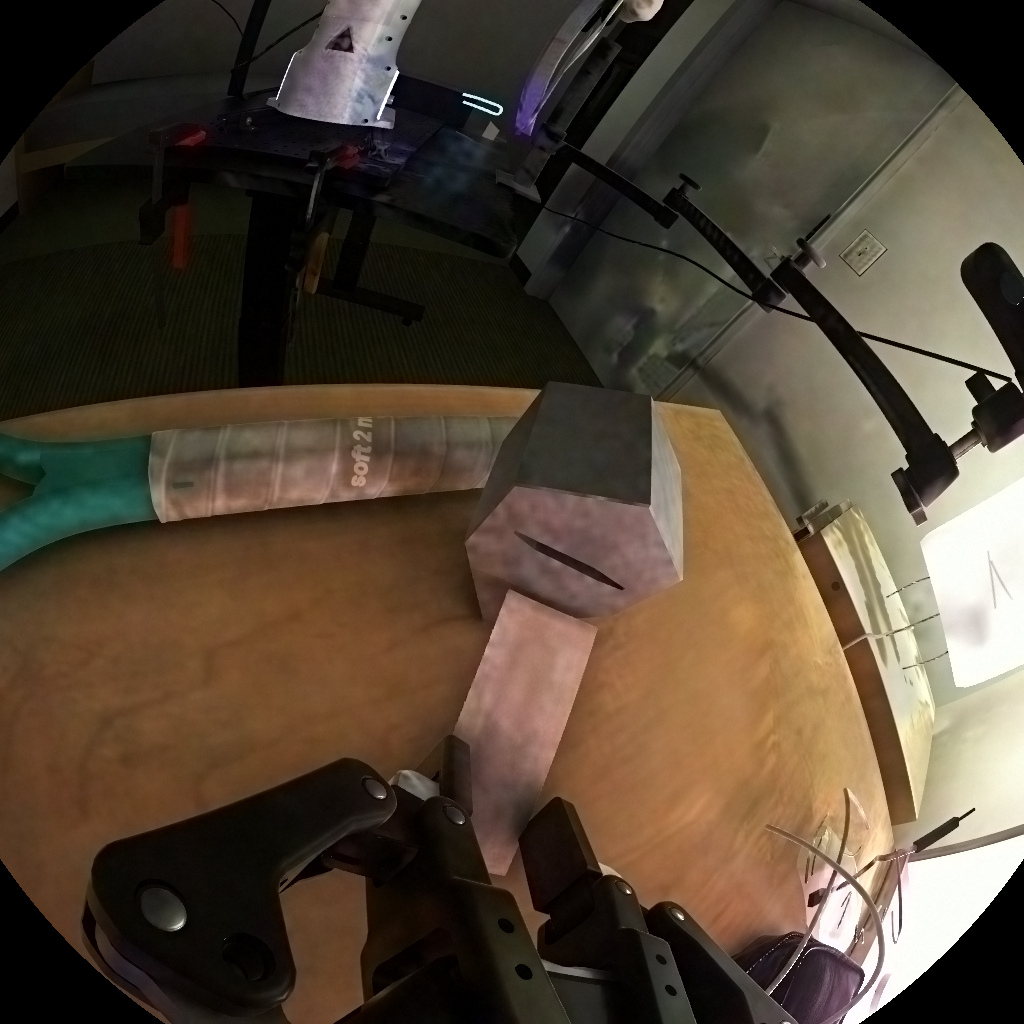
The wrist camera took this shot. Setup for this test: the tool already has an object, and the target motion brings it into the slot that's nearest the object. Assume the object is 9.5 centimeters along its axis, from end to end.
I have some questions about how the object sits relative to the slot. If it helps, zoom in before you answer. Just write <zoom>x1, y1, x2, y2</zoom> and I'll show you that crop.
<zoom>310, 500, 830, 1020</zoom>
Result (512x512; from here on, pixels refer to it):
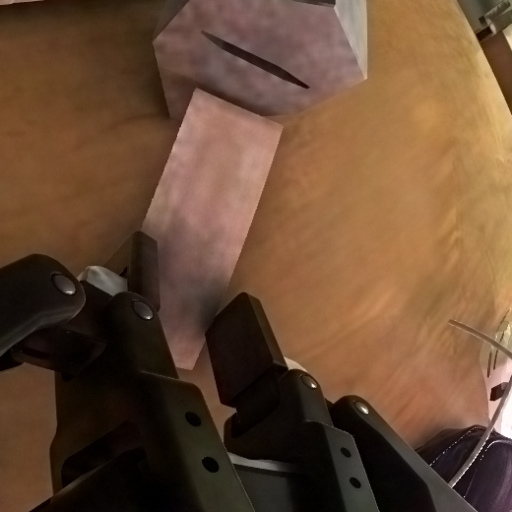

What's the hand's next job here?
Swing the object's rear end 7 degrees right and 14 degrees to the near side, pivoting on its leading end. Shift the object 2.4 mm right and 26.1 mm to the near side. Then push it straight in.

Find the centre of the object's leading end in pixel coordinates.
(241, 107)

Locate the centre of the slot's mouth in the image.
(258, 61)

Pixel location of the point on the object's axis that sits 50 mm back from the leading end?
(190, 245)

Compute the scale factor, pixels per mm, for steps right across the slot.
3.4

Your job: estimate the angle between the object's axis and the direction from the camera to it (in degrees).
77 degrees

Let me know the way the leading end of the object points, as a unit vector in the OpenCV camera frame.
[0.34, -0.85, 0.40]

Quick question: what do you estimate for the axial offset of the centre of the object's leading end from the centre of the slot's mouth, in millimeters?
2.5 mm

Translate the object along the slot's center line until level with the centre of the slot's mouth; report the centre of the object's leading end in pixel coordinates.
(242, 101)

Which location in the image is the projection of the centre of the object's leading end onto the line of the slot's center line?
(256, 68)
